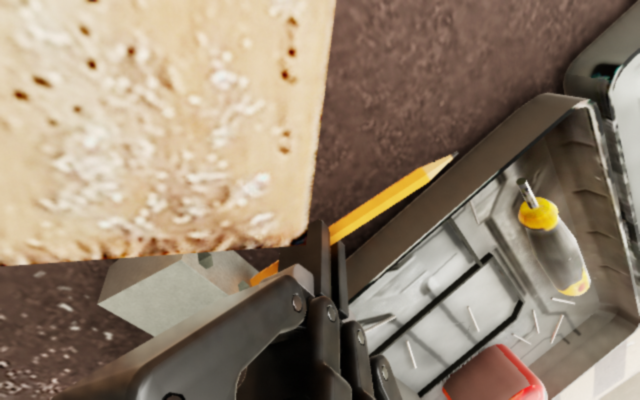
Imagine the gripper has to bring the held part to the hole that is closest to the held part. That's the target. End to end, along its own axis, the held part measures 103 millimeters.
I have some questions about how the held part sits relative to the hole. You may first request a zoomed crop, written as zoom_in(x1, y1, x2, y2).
zoom_in(210, 220, 310, 320)
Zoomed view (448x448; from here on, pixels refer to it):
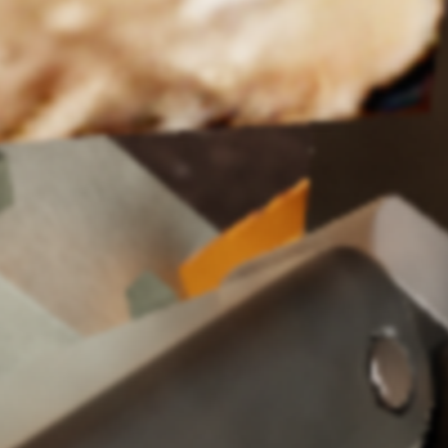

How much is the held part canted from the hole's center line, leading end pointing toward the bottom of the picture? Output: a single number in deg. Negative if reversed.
8

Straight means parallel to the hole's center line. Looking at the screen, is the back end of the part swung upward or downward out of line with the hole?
upward

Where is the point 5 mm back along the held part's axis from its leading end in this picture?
(242, 264)

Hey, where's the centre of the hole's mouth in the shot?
(155, 313)

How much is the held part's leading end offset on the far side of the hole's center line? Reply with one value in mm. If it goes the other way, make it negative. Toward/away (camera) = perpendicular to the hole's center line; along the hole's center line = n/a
6

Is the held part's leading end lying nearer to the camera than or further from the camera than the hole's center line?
further

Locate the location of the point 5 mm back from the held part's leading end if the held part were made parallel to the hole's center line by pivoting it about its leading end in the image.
(242, 271)

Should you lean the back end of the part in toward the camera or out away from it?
toward

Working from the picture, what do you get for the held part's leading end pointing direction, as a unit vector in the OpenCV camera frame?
[-0.82, 0.55, 0.17]

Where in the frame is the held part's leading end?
(203, 289)

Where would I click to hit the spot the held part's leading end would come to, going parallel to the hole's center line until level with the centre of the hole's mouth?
(187, 297)
